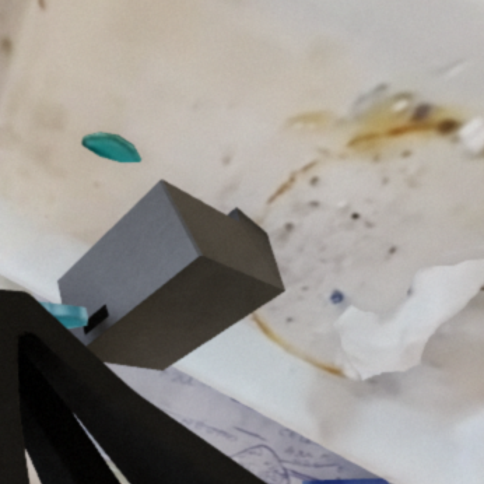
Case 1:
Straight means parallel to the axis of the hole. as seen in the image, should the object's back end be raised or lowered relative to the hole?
it should be raised.
